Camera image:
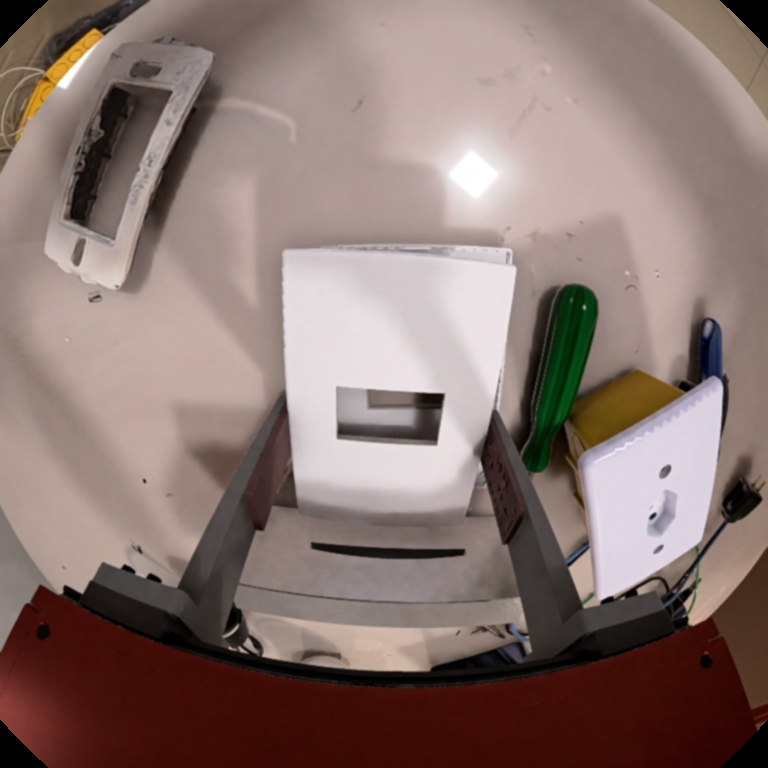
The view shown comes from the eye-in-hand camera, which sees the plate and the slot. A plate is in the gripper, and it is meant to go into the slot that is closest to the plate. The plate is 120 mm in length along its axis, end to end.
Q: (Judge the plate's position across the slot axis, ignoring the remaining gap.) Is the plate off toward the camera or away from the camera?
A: away from the camera
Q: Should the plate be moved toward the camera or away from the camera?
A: toward the camera
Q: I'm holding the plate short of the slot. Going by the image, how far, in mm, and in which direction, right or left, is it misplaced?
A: 4.6 mm, left
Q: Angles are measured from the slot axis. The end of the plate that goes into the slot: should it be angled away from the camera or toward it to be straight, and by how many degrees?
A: Toward the camera, 3°
